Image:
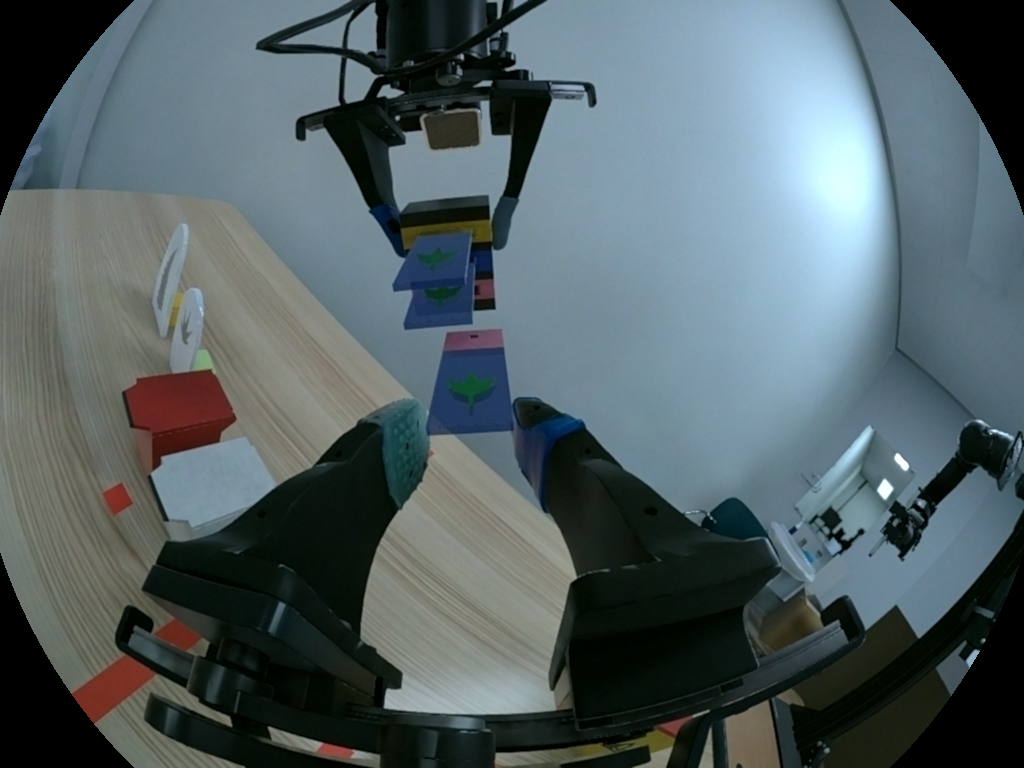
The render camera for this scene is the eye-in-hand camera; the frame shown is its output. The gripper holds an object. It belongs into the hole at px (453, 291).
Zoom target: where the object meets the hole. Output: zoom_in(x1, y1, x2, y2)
zoom_in(360, 230, 650, 520)
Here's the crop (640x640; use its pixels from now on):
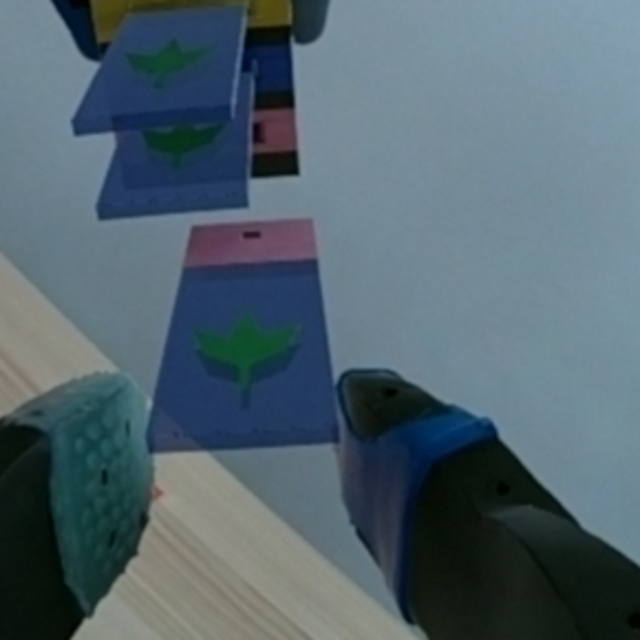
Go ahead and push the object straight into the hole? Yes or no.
No. Tilt the object's tail end 11° away from the camera, pivoting on its leading end. Move the object 12.6 mm left and 6.0 mm toward the camera. Then guide it straight in.
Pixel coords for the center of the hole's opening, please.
(206, 135)
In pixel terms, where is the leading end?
(252, 228)
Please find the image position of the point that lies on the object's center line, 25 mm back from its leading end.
(250, 277)
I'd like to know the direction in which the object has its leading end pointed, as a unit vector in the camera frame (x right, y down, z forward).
[-0.07, -0.49, 0.87]
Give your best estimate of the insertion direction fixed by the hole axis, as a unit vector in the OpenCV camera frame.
[-0.06, -0.65, 0.76]
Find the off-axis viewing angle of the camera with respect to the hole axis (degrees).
26
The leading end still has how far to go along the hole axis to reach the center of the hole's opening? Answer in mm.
29.6 mm
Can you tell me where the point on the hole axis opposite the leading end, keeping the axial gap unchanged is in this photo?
(195, 198)
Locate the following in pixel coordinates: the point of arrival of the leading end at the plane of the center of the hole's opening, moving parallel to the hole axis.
(255, 162)
